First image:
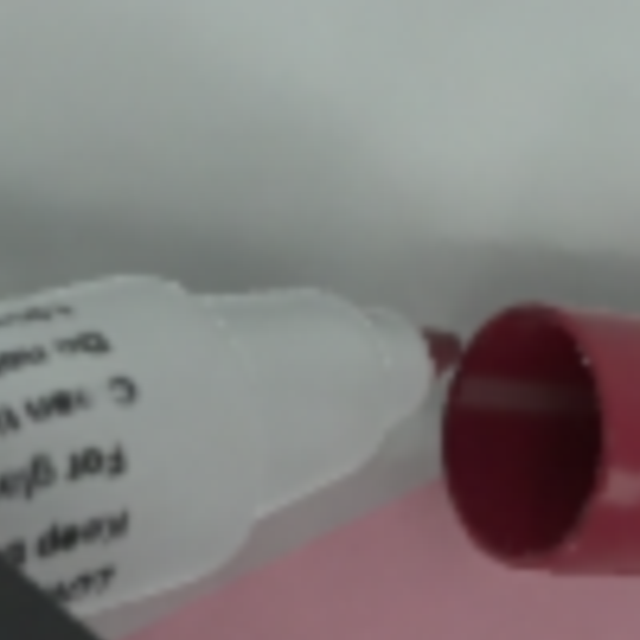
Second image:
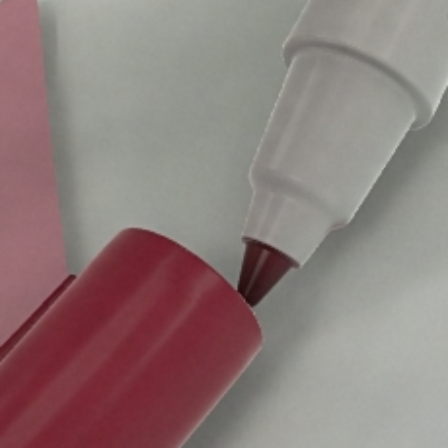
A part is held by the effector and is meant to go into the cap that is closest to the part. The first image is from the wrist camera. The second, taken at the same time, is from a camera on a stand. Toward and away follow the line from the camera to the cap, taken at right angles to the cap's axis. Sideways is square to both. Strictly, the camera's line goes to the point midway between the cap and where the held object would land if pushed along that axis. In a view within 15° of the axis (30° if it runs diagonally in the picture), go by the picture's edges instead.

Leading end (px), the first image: (462, 344)
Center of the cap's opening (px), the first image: (521, 435)
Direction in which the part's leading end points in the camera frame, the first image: [0.67, -0.10, 0.74]
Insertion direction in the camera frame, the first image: [0.80, 0.12, 0.59]
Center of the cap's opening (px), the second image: (188, 291)
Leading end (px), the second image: (240, 311)
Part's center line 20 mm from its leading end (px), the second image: (333, 129)
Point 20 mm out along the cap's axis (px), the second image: (312, 143)
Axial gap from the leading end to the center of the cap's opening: 3 mm
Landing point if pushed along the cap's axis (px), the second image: (222, 334)
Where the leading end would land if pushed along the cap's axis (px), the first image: (500, 347)
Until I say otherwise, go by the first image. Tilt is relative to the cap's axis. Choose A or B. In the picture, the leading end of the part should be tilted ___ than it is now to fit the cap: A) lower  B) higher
A
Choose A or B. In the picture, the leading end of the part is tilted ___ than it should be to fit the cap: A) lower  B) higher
B
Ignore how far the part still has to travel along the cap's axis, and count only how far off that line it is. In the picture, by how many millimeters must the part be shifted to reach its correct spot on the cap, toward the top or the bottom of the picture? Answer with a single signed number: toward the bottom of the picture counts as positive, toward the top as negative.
+5 mm
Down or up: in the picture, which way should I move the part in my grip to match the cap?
down
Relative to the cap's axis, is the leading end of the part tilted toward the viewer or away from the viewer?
Away
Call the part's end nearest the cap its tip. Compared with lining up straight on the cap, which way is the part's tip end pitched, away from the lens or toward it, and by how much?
Away from the lens, 10.9°
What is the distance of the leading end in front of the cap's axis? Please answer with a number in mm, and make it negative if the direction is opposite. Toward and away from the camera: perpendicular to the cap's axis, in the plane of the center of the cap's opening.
-2
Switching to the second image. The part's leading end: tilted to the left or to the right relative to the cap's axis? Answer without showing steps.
Right
